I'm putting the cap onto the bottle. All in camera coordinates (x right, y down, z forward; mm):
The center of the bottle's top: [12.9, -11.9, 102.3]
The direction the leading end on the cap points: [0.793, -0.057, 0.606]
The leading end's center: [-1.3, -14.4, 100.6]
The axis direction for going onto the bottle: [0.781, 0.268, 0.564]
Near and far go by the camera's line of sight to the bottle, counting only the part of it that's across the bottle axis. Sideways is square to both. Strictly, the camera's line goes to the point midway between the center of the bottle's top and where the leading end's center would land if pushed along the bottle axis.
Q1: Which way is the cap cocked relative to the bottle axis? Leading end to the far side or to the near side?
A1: far side
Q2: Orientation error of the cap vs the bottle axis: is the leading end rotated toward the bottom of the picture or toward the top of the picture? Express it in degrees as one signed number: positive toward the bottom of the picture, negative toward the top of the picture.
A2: -17
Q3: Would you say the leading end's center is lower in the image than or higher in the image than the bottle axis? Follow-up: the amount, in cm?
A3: 0.3 cm lower
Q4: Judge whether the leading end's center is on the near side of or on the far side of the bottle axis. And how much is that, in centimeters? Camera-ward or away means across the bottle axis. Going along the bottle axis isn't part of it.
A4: 0.6 cm to the far side
